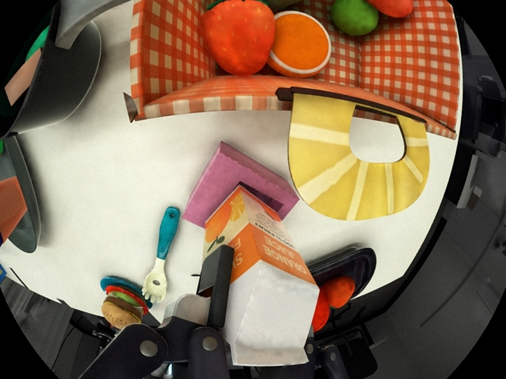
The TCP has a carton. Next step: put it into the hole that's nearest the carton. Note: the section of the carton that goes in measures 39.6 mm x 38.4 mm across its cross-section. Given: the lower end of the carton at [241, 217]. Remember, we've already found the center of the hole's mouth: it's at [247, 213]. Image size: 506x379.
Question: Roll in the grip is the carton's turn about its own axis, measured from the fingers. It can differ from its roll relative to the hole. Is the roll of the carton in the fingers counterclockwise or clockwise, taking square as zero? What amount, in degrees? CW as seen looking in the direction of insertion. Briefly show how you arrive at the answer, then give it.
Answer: Across its leading end, its midline runs from [225, 234] to [258, 198]
Square in the fingers, that would run from [227, 235] to [256, 196]
So it's rolled about 6° clockwise
=> 6° clockwise
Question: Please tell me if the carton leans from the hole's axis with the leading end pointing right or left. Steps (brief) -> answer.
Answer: Leading end at [241, 217]
50 mm back along its center line: [252, 264]
If it were straight, that would be at [248, 268]
The difference has a component of 5.4 px right
At about 1.85 px/mm, that's 5.4 / 1.85 = 2.9 mm
Its rear end leans asin(2.9 / 50) = 3° that way, so its leading end points left
=> Left
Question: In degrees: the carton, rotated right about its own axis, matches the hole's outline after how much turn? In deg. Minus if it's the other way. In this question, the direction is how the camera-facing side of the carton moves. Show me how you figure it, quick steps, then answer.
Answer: Across its leading end, its midline runs from [225, 234] to [258, 198]
Matched to the hole, that would run from [228, 235] to [255, 196]
So it's rolled about 9° right
=> -9
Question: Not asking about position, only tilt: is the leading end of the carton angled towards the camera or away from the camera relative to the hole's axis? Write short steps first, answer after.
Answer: If it were straight, the carton would be seen about 35° from end-on
It's seen about 32° from end-on
Its rear end leans 35 - 32 = 3° towards the camera, so its leading end points away from the camera
=> Away
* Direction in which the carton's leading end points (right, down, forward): [-0.17, -0.38, 0.91]
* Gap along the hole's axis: 3.0 mm
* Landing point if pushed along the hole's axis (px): [241, 214]
